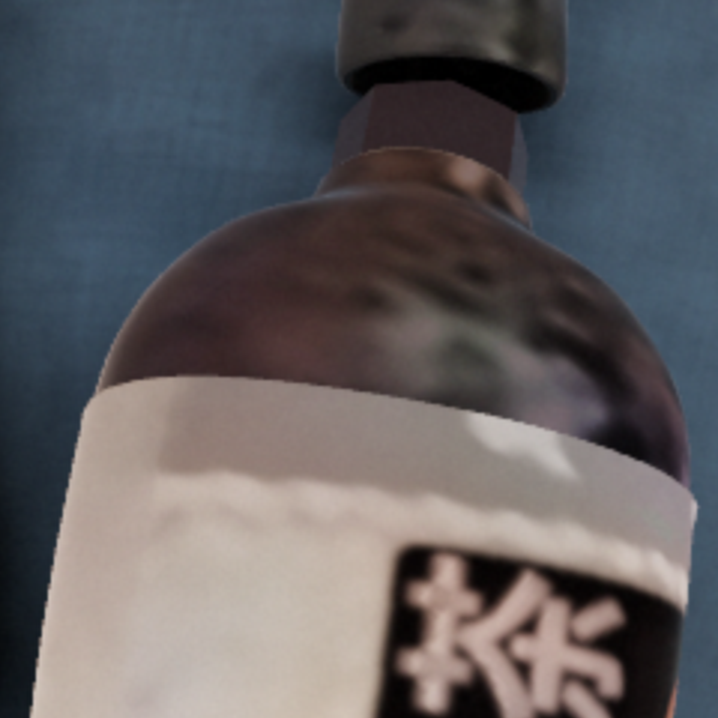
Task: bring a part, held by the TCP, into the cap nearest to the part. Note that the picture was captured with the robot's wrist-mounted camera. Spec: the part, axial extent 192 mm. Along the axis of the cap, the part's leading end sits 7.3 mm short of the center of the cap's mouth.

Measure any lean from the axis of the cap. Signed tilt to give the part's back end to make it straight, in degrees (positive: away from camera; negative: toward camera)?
+24°
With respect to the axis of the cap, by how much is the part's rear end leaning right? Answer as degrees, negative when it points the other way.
-4
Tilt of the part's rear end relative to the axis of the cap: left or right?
Left
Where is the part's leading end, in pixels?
(435, 135)
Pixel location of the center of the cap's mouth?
(450, 87)
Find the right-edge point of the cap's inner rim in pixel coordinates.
(551, 98)
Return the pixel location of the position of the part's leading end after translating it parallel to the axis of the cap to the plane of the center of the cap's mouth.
(438, 86)
